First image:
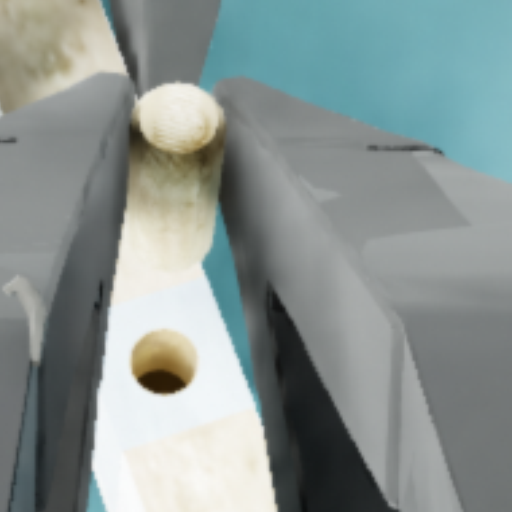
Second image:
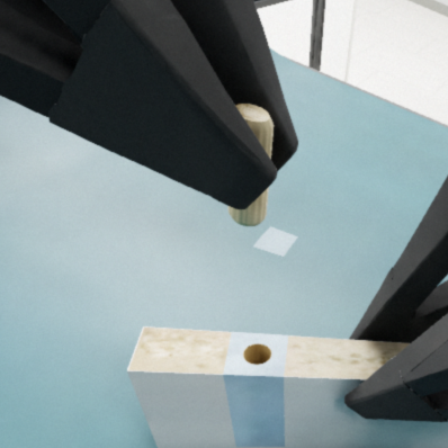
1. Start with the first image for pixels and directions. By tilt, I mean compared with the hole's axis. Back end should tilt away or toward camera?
toward
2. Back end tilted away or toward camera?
away
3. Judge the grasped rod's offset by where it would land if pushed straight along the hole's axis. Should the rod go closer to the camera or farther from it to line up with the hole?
Farther
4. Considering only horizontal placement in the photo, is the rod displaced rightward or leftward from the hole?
It's displaced leftward.
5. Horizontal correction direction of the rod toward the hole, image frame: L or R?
R
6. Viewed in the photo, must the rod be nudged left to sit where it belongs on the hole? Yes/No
No
